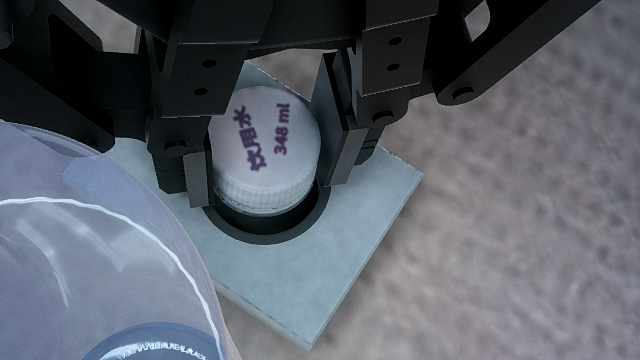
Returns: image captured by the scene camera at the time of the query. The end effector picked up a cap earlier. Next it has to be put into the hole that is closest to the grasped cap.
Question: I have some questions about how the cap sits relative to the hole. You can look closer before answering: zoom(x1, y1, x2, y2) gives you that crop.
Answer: zoom(120, 80, 350, 310)
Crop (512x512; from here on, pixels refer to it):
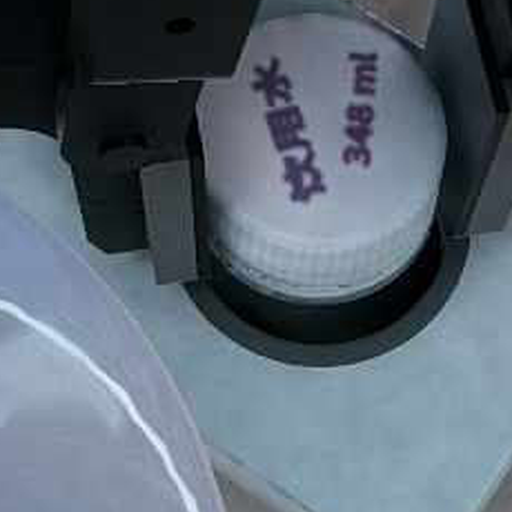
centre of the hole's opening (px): [320, 219]
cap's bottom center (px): [314, 187]
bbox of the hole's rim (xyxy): [191, 101, 448, 344]
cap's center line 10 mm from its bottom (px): [320, 157]
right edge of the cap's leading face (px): [437, 195]
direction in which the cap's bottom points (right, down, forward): [-0.14, 0.34, 0.93]
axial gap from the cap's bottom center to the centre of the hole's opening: 3.9 mm
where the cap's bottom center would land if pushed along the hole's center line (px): [314, 198]
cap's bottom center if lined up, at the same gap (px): [320, 209]
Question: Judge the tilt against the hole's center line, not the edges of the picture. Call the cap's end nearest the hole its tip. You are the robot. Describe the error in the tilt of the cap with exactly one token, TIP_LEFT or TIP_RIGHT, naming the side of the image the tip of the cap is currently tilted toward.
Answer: TIP_LEFT
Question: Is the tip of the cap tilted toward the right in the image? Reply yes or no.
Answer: no
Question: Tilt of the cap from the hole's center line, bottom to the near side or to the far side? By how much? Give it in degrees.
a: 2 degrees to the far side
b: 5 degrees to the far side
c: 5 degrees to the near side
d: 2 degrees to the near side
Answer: d
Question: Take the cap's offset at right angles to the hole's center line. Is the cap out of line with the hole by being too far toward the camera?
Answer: No
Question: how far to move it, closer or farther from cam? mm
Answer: closer, 2.9 mm
